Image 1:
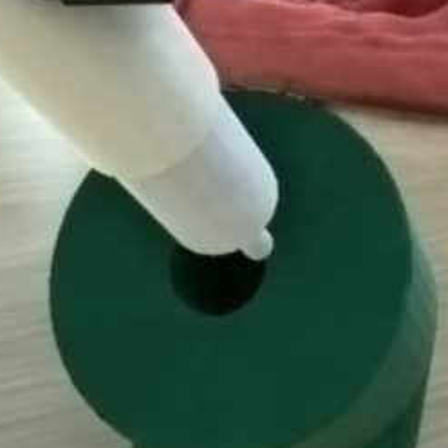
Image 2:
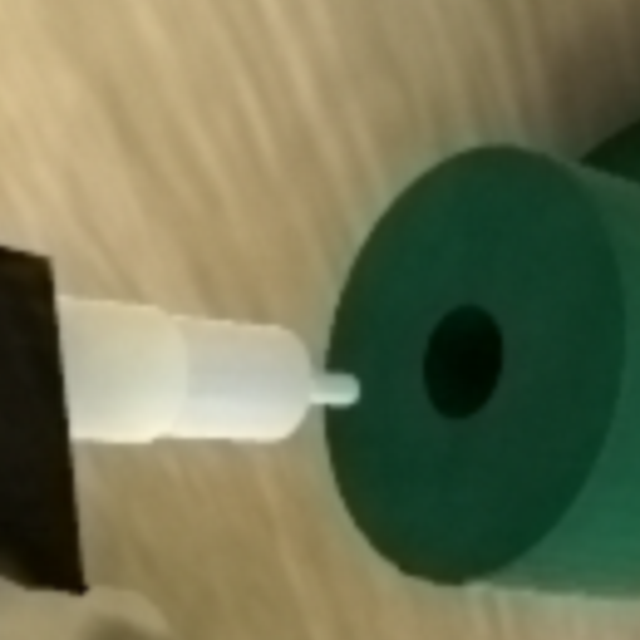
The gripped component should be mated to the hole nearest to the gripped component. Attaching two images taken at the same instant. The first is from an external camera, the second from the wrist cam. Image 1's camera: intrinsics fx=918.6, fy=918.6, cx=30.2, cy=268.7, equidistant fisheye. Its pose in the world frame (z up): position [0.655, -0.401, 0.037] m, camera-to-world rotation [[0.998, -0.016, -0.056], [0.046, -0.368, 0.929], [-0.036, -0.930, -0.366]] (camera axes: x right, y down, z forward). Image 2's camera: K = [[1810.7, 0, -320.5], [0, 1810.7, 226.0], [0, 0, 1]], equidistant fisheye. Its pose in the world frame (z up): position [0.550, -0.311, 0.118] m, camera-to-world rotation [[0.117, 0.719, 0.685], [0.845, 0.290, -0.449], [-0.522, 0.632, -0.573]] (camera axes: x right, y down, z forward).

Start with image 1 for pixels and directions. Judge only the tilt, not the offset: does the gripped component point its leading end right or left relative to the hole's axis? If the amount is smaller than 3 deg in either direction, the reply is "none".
none
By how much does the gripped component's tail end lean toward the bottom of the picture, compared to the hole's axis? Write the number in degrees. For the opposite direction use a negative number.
-8
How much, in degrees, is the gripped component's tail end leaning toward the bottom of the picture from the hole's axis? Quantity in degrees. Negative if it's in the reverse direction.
-8
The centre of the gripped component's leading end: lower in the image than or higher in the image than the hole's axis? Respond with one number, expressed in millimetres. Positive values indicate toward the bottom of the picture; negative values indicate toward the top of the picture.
+1.5
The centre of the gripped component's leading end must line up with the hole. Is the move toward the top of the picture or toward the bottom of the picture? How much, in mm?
up, 1.5 mm
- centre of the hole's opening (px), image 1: [216, 265]
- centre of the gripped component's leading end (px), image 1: [262, 250]
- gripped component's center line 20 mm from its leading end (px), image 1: [174, 142]
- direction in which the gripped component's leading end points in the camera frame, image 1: [0.52, 0.37, 0.77]
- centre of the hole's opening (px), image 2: [462, 361]
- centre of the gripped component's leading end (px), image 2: [354, 390]
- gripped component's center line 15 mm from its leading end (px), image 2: [234, 381]
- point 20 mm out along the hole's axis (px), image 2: [293, 325]
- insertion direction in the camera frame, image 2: [0.93, 0.19, 0.32]
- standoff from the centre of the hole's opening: 7.1 mm
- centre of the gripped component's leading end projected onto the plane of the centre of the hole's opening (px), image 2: [412, 400]
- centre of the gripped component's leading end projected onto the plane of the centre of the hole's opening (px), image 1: [283, 269]
